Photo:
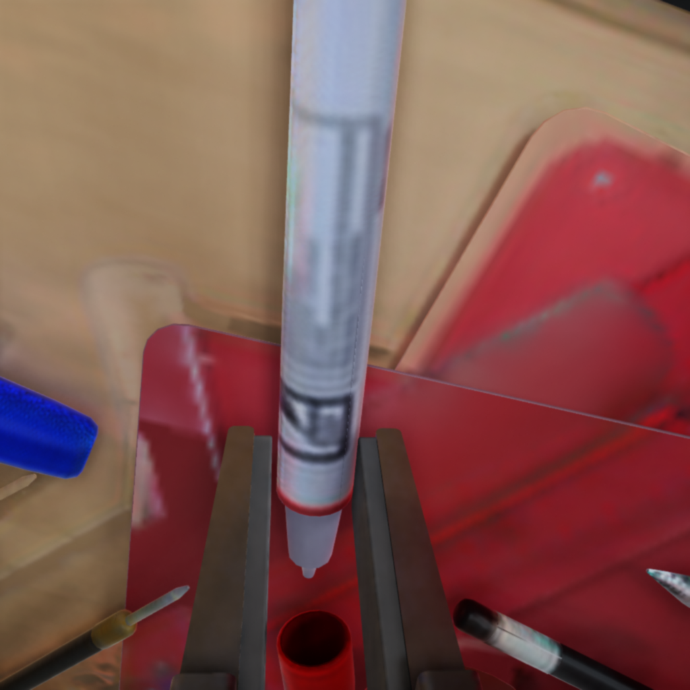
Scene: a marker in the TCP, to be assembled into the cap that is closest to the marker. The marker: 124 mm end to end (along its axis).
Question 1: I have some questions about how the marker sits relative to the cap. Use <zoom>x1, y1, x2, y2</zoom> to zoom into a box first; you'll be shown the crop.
<zoom>170, 400, 440, 670</zoom>
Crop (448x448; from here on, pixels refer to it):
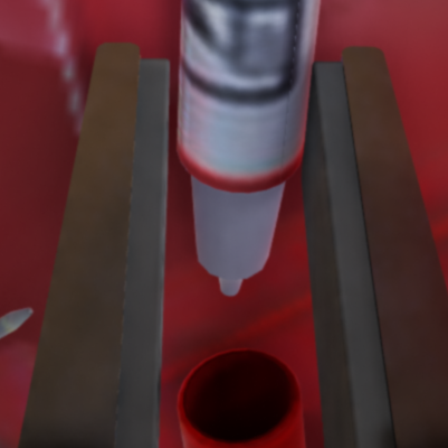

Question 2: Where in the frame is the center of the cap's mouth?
(238, 395)

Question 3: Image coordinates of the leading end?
(229, 288)

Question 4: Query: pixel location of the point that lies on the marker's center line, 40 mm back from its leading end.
(251, 40)

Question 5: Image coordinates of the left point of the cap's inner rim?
(185, 403)

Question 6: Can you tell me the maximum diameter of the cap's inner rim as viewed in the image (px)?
106 px

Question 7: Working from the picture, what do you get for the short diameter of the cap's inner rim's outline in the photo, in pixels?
86 px

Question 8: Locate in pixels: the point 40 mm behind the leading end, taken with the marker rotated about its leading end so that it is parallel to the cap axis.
(200, 22)

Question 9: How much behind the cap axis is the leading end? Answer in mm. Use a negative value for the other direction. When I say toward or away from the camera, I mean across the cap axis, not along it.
2.9

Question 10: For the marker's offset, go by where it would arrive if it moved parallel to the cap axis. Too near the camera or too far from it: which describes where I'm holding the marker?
Too far from it.

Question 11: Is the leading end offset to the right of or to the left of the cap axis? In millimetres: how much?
Right, 0.4 mm

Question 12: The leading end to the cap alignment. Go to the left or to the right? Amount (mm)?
Left, 0.4 mm

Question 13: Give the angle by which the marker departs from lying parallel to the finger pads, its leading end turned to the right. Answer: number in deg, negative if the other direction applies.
-1

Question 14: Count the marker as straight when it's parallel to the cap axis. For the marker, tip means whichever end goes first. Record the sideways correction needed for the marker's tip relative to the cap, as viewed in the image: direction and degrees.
Right, 8°

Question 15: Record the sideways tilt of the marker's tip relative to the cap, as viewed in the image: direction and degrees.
Left, 8°

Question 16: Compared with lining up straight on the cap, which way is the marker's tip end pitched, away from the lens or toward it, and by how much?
Away from the lens, 6°

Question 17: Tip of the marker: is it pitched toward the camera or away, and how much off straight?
Away, 6°
